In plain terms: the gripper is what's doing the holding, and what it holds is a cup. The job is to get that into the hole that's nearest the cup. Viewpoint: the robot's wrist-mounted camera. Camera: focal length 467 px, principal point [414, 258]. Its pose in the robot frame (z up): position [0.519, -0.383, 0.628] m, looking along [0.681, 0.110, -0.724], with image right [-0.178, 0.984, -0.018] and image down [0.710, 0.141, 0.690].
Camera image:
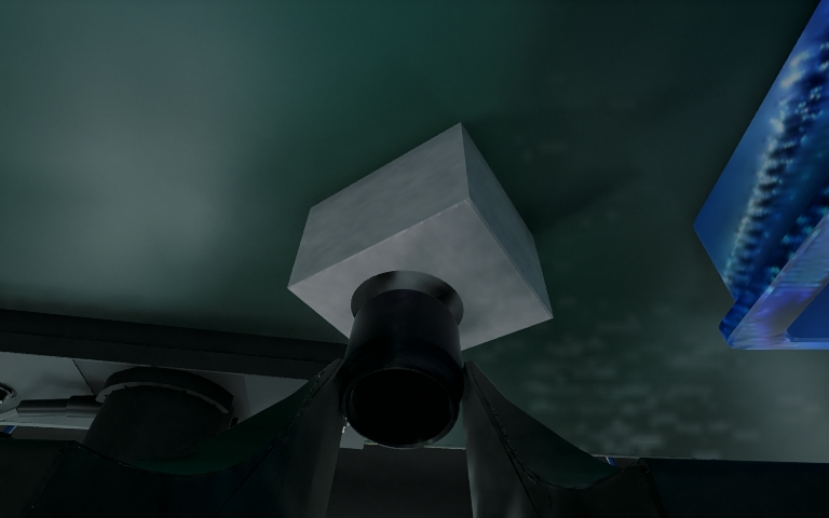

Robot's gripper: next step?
Tilt the cup's tail end 15° further from the camera, pivoting on its leading end. Move the cup 6 mm nearer to the camera. Then push it straight in.
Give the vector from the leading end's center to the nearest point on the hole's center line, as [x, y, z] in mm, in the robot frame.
[-5.8, -0.7, 0.0]
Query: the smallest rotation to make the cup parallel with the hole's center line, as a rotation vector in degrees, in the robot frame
[-3, 15, 0]
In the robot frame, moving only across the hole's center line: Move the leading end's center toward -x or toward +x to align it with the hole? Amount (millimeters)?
-x, 6 mm
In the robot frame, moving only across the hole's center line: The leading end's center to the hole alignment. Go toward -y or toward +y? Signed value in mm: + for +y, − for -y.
-1
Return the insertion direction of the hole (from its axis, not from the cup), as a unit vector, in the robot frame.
[0.00, 0.00, -1.00]
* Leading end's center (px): [406, 333]
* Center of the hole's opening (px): [407, 310]
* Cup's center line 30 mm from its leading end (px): [402, 395]
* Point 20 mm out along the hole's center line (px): [405, 358]
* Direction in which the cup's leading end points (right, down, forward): [0.02, -0.47, 0.88]
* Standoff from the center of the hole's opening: 5 mm
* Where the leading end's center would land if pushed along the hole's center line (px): [406, 321]
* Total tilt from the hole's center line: 15°
